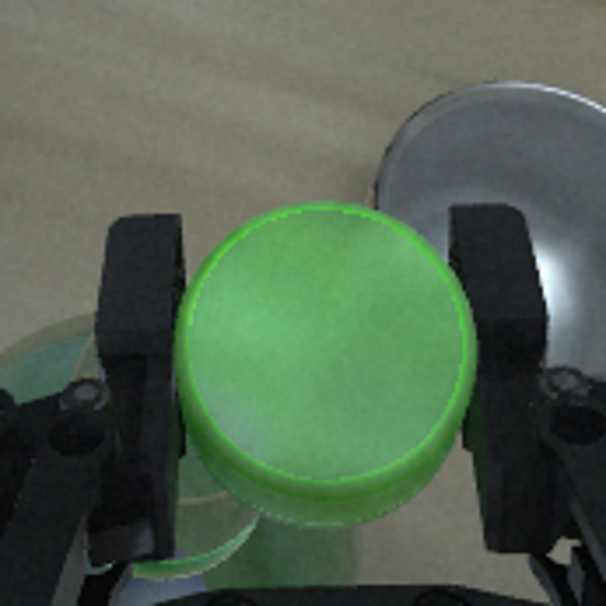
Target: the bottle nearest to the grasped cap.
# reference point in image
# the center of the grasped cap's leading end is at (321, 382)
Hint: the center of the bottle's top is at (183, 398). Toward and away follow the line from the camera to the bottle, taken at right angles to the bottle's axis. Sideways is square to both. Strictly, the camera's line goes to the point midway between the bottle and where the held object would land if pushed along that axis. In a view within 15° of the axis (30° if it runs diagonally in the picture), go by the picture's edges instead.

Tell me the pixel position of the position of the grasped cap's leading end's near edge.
(273, 521)
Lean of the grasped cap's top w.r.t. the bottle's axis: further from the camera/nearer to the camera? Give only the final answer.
Nearer
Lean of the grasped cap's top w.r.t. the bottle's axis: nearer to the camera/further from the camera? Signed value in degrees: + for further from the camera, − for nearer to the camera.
-12
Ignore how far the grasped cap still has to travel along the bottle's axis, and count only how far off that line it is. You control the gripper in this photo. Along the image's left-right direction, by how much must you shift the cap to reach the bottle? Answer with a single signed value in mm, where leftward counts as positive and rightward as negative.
+13.0 mm
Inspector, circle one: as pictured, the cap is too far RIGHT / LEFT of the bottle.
Right
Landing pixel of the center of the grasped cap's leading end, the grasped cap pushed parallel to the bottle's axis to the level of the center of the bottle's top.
(309, 406)
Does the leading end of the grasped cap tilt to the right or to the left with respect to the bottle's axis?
Right
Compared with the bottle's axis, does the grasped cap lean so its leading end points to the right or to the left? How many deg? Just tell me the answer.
7° right
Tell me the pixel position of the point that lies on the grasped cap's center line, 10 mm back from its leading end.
(320, 358)
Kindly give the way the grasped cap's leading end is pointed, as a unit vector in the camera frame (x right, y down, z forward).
[0.06, 0.47, 0.88]
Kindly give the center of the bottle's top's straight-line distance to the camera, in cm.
18.0 cm
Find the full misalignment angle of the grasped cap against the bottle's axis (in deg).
14
